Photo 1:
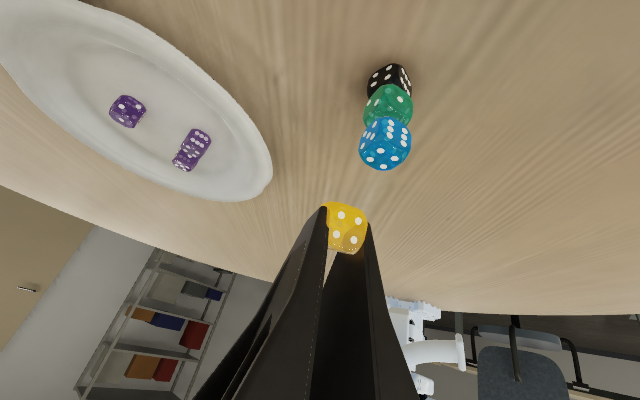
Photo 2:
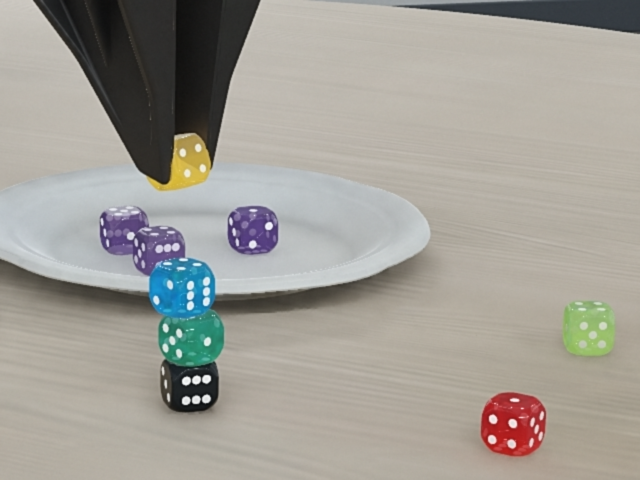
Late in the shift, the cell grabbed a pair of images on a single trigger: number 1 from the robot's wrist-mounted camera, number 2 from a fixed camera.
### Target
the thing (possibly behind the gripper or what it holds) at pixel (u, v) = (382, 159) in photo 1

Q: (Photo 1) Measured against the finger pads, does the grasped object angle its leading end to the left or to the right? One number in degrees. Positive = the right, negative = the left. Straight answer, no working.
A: 0.0
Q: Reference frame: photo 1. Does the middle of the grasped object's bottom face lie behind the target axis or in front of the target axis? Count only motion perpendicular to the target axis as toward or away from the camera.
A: behind
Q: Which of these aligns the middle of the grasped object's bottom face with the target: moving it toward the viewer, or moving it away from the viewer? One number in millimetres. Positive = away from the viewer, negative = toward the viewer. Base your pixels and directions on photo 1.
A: -4.1
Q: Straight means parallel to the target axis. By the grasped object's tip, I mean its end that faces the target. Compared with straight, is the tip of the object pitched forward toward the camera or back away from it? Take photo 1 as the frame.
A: The tip is pitched forward toward the camera.
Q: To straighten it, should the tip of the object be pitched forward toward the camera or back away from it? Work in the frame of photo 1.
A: The tip should be pitched back away from the camera.
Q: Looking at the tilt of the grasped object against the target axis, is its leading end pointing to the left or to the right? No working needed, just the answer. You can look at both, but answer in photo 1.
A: right
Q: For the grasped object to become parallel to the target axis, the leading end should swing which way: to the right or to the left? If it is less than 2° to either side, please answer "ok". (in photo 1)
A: left
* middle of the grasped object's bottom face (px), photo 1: x=343, y=208
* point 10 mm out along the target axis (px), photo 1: x=378, y=182
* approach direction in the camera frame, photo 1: [0.23, -0.84, 0.48]
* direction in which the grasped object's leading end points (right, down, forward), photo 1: [0.26, -0.94, 0.23]
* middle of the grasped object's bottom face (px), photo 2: x=182, y=186
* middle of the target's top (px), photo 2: x=182, y=263
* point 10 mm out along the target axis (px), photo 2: x=182, y=229
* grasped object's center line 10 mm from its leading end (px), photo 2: x=174, y=151
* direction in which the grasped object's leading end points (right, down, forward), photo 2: [0.21, 0.97, 0.14]
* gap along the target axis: 19.8 mm
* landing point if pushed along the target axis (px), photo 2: x=181, y=253
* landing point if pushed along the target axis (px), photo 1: x=353, y=162
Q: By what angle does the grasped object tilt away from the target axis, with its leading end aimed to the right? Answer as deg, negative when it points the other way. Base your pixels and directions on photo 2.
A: +13.1
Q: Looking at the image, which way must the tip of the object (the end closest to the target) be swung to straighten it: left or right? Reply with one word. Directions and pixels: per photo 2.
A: left
